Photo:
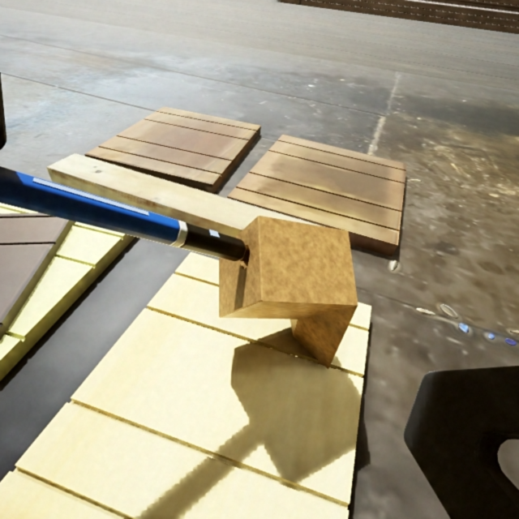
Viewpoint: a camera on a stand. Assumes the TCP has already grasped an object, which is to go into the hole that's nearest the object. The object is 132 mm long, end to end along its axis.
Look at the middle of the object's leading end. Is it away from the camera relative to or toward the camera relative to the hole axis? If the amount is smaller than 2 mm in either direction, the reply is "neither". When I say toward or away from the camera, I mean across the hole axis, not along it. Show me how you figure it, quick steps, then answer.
Leading end at (242, 251), hole at (244, 256)
Gap along the axis ≈ 1.0 mm
Pushed straight in, it lands at (244, 251)
Its miss has a component of 0.5 px away from the camera
Scale that way ≈ 1.1 px/mm
Offset = 0.5 / 1.1 = 0.5 mm
=> neither
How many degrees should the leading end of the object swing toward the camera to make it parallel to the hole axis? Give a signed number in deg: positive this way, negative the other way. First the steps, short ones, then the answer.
If it were straight, the object would be seen about 68° from end-on
It's seen about 57° from end-on
Its back end leans 68 - 57 = 11° toward the camera, so its leading end points away from the camera
=> 11
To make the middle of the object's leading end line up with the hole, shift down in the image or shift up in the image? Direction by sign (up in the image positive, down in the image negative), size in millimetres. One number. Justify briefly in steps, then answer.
Leading end at (242, 251), hole at (244, 256)
Gap along the axis ≈ 1.0 mm
Pushed straight in, it lands at (244, 251)
Its miss has a component of 5.0 px up in the image
Scale that way ≈ 2.83 px/mm
Offset = 5.0 / 2.83 = 1.8 mm
=> -1.8
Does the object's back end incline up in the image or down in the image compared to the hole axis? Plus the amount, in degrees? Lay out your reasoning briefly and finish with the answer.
Leading end at (242, 251)
50 mm back along its center line: (85, 208)
If it were straight, that would be at (80, 232)
The difference has a component of 23.3 px up in the image
At about 3.68 px/mm, that's 23.3 / 3.68 = 6.3 mm
Its back end leans asin(6.3 / 50) = 7° that way, so its leading end points down in the image
=> up, 7°
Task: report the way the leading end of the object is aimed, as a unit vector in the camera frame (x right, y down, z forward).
[0.78, 0.21, 0.59]
